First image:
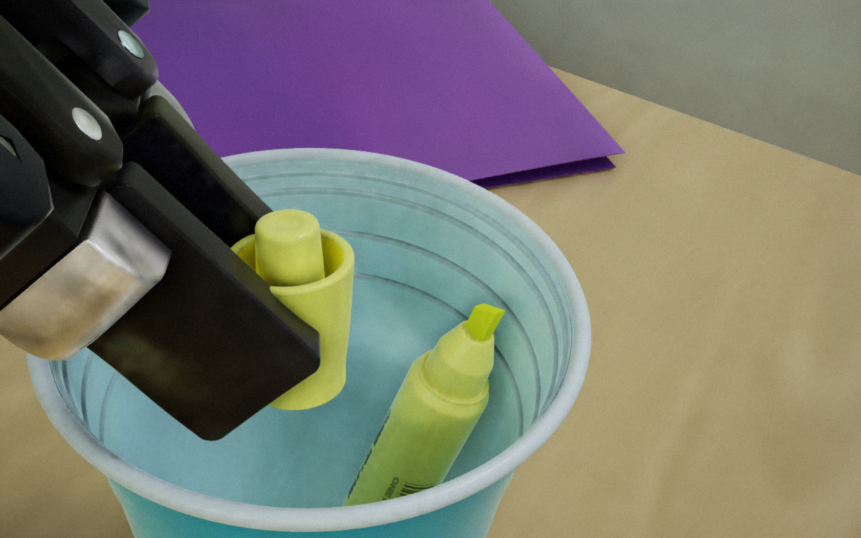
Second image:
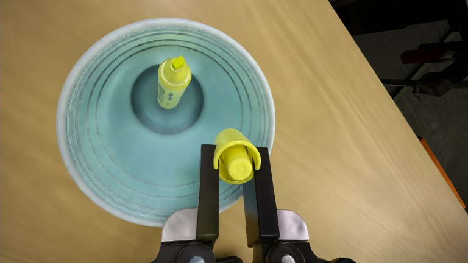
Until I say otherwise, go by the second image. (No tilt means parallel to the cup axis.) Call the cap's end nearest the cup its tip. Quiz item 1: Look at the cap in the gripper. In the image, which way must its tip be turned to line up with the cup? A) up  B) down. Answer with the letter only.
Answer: B
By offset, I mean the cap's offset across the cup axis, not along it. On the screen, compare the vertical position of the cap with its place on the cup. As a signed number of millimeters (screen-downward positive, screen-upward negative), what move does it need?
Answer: -5.6 mm
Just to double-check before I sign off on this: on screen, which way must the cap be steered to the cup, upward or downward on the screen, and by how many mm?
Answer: Upward, 5.6 mm
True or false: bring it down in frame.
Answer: False
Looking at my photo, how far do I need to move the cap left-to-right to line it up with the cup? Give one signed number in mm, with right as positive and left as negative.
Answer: -22.7 mm
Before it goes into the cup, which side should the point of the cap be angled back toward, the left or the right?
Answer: It should be angled back toward the left.
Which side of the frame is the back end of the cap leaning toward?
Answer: Left
